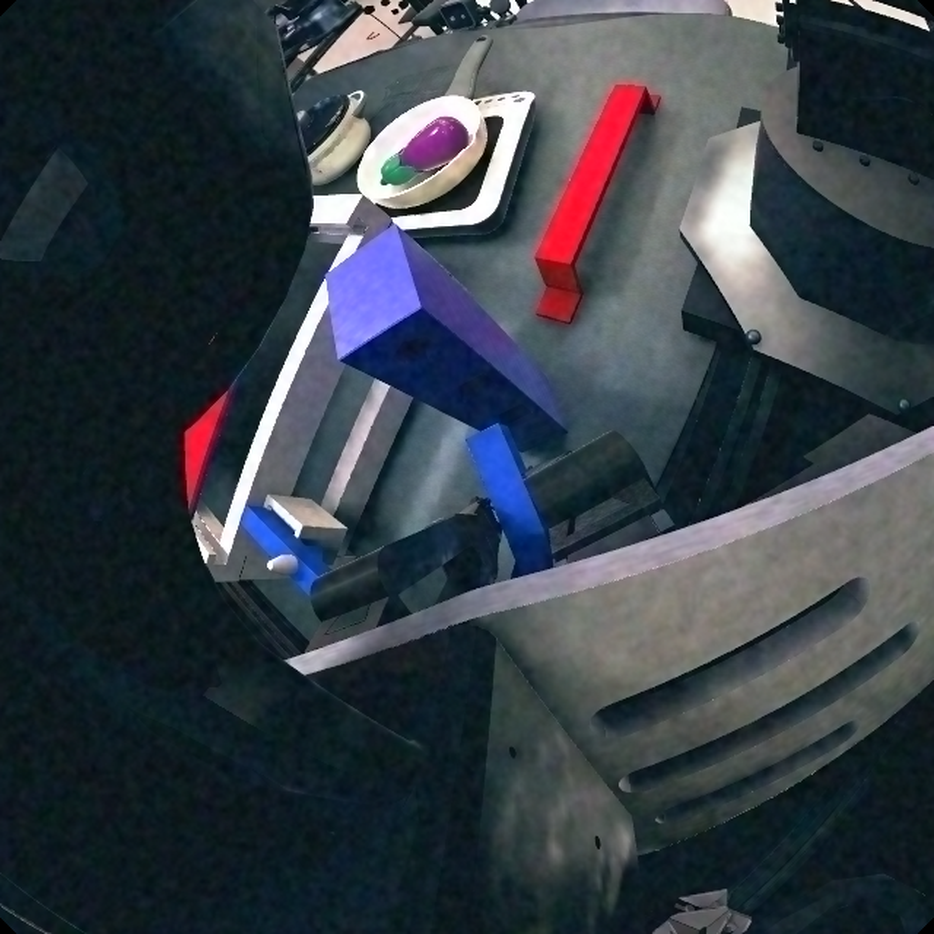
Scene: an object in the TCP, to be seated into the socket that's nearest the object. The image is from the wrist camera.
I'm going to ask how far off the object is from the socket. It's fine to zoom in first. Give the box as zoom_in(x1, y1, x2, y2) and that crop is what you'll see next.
zoom_in(350, 340, 670, 660)
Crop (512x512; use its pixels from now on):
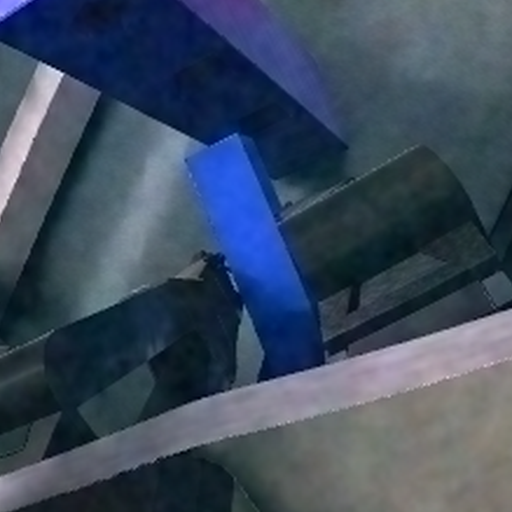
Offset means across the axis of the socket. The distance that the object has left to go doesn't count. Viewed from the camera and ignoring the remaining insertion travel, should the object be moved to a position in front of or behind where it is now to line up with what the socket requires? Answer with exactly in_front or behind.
behind
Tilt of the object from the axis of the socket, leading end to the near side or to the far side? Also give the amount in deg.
8.9° to the near side
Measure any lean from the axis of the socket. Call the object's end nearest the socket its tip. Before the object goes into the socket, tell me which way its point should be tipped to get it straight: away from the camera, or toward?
Away
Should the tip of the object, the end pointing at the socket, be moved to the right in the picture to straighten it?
Yes
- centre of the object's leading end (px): (218, 147)
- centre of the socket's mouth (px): (196, 78)
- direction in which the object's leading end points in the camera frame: [-0.38, -0.91, 0.16]
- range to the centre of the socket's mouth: 18.5 cm
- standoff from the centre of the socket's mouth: 24.0 mm
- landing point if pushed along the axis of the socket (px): (190, 60)
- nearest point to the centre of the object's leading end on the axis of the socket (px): (224, 162)
